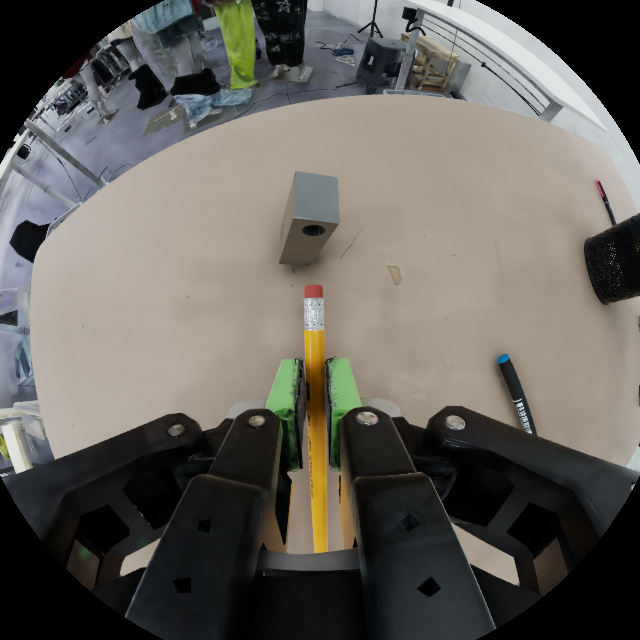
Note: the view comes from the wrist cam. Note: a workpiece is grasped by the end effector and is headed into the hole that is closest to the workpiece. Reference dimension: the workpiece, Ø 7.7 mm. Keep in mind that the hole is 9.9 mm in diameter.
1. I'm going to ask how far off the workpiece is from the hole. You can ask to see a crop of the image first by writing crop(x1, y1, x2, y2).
crop(230, 160, 420, 350)
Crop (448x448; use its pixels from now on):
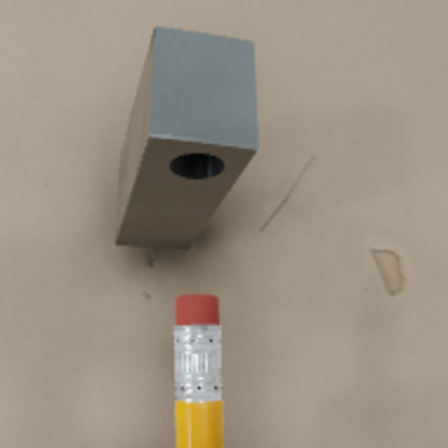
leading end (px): (196, 296)
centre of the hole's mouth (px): (197, 166)
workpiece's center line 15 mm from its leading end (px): (198, 389)
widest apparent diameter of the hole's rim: 56 px
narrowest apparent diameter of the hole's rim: 26 px
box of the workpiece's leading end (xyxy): [175, 293, 218, 298]
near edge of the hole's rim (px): (197, 153)
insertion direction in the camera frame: [0.00, -0.99, 0.13]
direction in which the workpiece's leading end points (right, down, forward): [-0.02, -1.00, -0.03]
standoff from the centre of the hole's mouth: 25 mm
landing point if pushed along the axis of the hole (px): (197, 158)
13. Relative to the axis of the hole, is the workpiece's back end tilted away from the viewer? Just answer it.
yes
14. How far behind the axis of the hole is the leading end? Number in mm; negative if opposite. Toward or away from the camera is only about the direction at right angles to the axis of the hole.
-3
